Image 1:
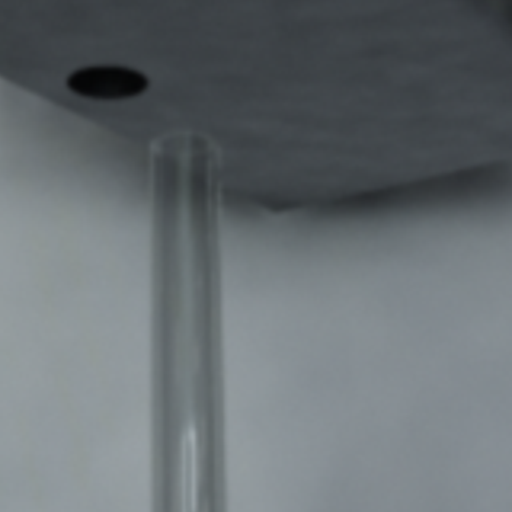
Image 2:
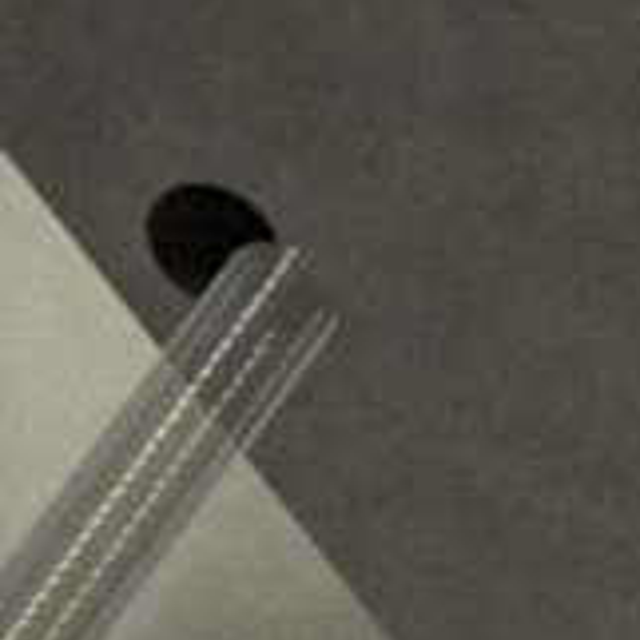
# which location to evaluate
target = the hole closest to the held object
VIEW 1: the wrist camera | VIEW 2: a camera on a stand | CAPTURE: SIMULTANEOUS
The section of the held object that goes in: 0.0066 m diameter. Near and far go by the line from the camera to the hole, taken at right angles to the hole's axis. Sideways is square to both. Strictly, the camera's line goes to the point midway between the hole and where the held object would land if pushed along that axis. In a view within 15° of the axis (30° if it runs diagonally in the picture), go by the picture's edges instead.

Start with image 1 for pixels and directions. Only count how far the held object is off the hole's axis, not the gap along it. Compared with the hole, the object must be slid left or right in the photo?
Left

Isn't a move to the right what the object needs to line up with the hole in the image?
No

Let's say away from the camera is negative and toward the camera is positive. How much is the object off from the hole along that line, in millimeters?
+3.1 mm

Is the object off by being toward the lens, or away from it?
Toward the lens, 3.1 mm.
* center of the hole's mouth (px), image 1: x=107, y=82
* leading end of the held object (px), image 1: x=184, y=143
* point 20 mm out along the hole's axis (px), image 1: x=103, y=274
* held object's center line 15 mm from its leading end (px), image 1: x=186, y=294
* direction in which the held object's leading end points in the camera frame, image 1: [-0.06, -0.90, 0.43]
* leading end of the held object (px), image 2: x=281, y=294
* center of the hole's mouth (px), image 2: x=214, y=246
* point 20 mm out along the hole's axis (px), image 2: x=63, y=438
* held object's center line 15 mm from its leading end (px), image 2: x=172, y=443
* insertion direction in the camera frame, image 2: [0.29, -0.55, 0.79]
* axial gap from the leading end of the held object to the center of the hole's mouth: 7.8 mm
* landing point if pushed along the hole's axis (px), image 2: x=338, y=221
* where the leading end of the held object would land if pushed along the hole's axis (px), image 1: x=184, y=70

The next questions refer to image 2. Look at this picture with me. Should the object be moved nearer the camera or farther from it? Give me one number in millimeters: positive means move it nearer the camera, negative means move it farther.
-6.9 mm
